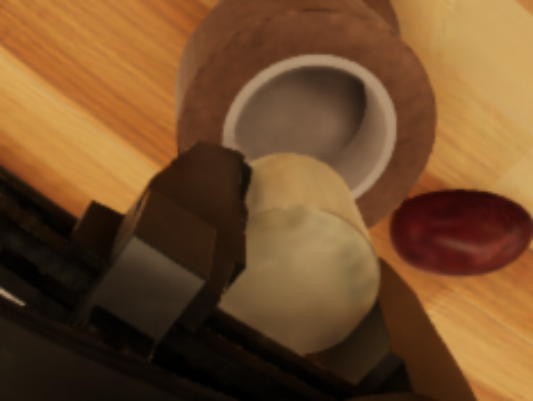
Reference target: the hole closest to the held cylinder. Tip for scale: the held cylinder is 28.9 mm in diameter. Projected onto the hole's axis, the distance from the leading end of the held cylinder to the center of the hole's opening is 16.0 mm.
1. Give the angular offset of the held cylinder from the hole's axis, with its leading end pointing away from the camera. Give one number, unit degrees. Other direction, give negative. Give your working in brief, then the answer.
Leading end at (285, 218)
20 mm back along its center line: (291, 260)
If it were straight, that would be at (302, 275)
The difference has a component of 16.7 px nearer to the camera
At about 4.4 px/mm, that's 16.7 / 4.4 = 3.8 mm
Its tail end leans asin(3.8 / 20) = 11° that way, so its leading end points further from the camera
Final answer: 11

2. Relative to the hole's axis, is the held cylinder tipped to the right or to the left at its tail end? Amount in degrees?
left, 2 deg

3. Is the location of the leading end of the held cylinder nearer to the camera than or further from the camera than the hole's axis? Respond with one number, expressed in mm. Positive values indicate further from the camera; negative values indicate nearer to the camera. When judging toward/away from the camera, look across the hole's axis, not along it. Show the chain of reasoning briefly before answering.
Leading end at (285, 218), hole at (311, 138)
Gap along the axis ≈ 16.0 mm
Pushed straight in, it lands at (273, 181)
Its miss has a component of 27.8 px further from the camera
Scale that way ≈ 3.94 px/mm
Offset = 27.8 / 3.94 = 7.1 mm
Final answer: 7.1

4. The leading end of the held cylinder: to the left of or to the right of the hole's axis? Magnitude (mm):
left, 11.0 mm

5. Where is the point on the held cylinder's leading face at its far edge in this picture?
(307, 277)

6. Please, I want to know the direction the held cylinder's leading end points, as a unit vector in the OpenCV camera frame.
[-0.07, -0.15, 0.99]

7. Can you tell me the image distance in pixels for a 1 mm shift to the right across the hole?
4.5
